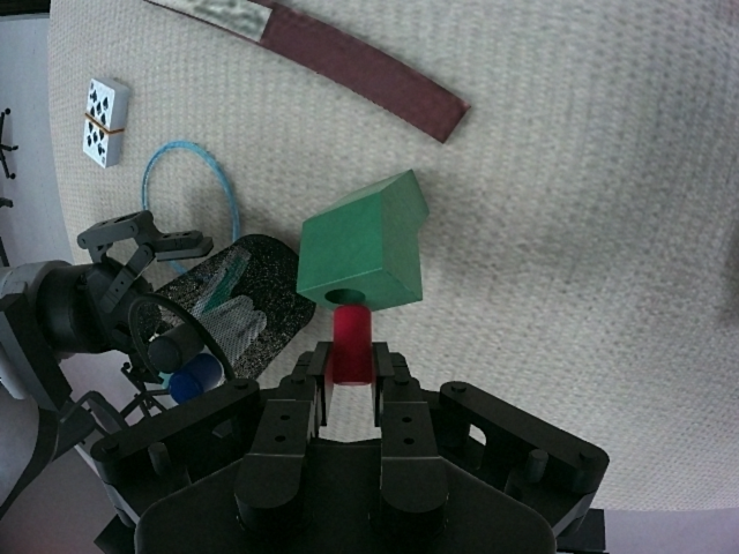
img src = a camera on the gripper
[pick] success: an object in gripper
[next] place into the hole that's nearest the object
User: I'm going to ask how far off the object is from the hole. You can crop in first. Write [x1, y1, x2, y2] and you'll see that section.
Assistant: [280, 280, 420, 420]
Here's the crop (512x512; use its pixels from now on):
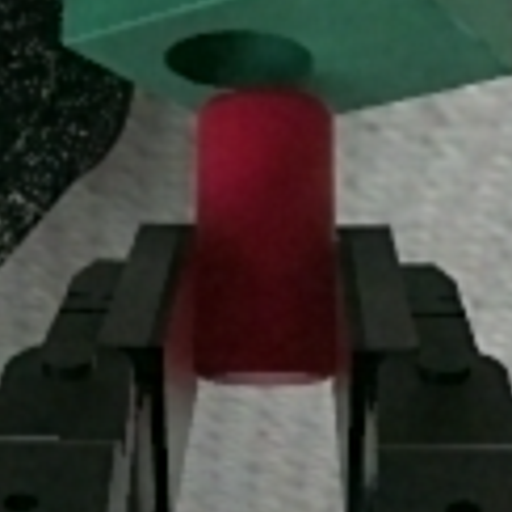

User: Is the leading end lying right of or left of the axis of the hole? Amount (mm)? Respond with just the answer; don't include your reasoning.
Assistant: right, 3.4 mm

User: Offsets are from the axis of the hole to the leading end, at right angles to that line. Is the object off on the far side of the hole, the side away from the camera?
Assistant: Yes

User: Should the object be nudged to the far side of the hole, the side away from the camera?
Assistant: No
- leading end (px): [265, 107]
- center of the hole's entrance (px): [238, 61]
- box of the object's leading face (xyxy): [198, 83, 333, 129]
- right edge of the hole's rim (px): [314, 62]
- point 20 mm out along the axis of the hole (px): [236, 219]
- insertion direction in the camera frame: [-0.01, -0.90, 0.44]
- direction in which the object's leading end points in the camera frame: [-0.02, -0.91, 0.42]

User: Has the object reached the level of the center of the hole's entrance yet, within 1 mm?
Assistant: no
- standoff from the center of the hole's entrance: 3.0 mm
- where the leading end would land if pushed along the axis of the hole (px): [265, 85]
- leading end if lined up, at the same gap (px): [238, 83]
